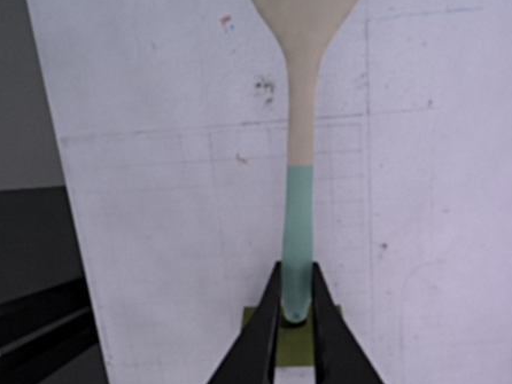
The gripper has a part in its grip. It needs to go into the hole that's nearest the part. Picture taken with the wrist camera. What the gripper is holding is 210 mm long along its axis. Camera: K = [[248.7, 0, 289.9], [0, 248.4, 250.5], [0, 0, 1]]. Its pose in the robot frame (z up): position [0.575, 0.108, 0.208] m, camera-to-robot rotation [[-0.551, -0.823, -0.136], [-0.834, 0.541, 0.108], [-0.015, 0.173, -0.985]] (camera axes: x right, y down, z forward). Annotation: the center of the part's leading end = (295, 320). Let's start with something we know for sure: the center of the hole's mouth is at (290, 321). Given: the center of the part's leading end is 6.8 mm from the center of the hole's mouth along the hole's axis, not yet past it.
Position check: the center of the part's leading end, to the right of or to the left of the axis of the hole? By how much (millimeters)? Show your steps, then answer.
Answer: Leading end at (295, 320), hole at (290, 321)
Gap along the axis ≈ 6.8 mm
Pushed straight in, it lands at (295, 327)
Its miss has a component of 4.6 px to the right
Scale that way ≈ 1.42 px/mm
Offset = 4.6 / 1.42 = 3.2 mm
So: right, 3.2 mm
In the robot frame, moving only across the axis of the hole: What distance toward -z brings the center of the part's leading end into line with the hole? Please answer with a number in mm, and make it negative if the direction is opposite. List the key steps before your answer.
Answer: Move to the right ≈ -3.3 mm, along [-0.57, -0.82, 0.01]
Move away from the viewer ≈ 4.6 mm, along [0.36, -0.26, -0.90]
z: -3.3 × 0.01 + 4.6 × -0.9 = -4.2 mm
So: 4.2
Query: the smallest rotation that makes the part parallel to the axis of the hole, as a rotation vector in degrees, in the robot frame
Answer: [1, 1, 0]
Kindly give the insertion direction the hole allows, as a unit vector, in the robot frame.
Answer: [-0.74, 0.51, -0.44]
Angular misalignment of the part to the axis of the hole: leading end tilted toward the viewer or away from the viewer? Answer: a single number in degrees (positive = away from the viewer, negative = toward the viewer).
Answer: 1
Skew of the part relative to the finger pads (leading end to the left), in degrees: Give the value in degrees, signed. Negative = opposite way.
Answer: 0
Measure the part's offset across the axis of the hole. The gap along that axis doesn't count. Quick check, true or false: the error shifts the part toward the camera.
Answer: True
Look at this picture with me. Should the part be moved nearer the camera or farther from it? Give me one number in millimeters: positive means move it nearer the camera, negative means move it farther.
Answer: -4.6 mm
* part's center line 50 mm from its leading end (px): (297, 265)
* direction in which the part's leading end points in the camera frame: [-0.01, 0.79, 0.61]
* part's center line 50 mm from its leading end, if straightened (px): (297, 264)
